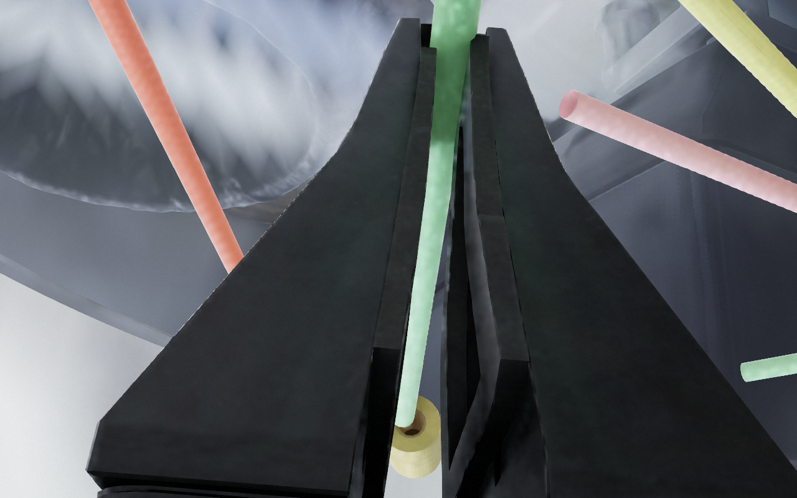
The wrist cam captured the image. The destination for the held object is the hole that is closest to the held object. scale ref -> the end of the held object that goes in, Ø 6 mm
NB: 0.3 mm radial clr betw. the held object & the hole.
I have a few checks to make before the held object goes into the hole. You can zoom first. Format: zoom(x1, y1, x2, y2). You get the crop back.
zoom(360, 360, 460, 460)
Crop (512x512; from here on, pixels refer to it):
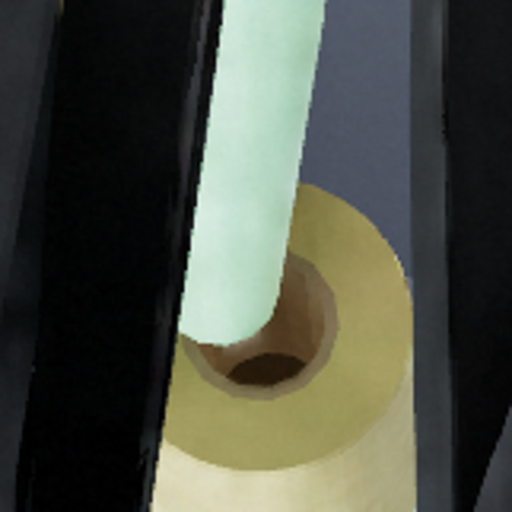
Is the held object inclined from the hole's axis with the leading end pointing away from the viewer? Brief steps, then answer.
Leading end at [217, 287]
30 mm back along its center line: [252, 29]
If it were straight, that would be at [181, 86]
The difference has a component of 46.5 px away from the viewer
At about 21.7 px/mm, that's 46.5 / 21.7 = 2.1 mm
Its tail end leans asin(2.1 / 30) = 4° that way, so its leading end points toward the viewer
Answer: no
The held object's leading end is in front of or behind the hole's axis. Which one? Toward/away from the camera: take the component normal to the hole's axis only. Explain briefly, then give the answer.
Leading end at [217, 287], hole at [259, 322]
Gap along the axis ≈ 4.8 mm
Pushed straight in, it lands at [222, 315]
Its miss has a component of 12.7 px away from the viewer
Scale that way ≈ 19.5 px/mm
Offset = 12.7 / 19.5 = 0.7 mm
Answer: behind
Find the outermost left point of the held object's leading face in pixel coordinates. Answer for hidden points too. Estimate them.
[157, 295]
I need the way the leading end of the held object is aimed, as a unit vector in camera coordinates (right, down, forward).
[-0.05, 0.53, 0.85]
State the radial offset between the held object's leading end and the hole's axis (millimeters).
1.8 mm
